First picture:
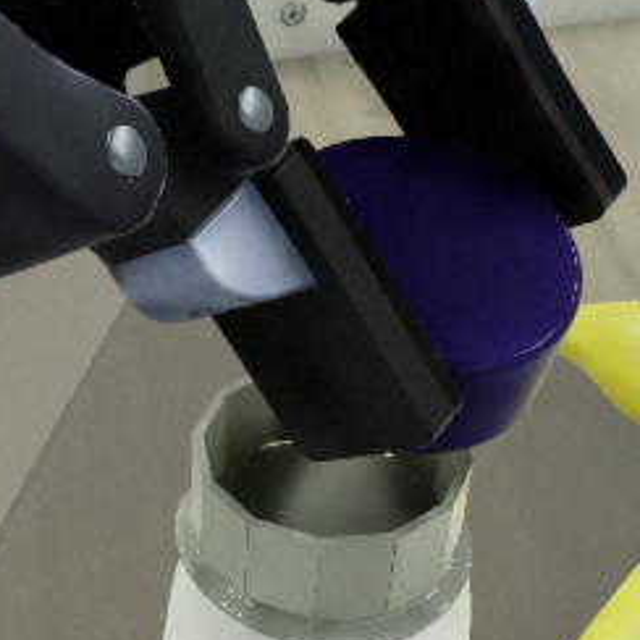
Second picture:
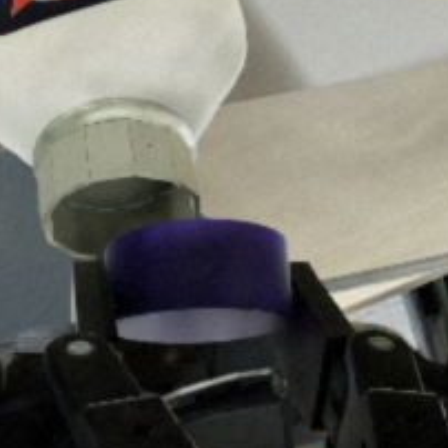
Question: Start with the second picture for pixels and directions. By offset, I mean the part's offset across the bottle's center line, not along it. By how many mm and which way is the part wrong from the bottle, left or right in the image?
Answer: 15.0 mm right
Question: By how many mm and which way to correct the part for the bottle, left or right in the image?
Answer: 15.0 mm left
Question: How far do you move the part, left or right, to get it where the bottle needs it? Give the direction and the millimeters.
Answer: 15.0 mm left
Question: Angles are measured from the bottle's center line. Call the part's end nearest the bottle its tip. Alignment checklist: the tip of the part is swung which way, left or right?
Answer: right
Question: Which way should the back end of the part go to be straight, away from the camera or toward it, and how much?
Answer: Toward the camera, 13 degrees.
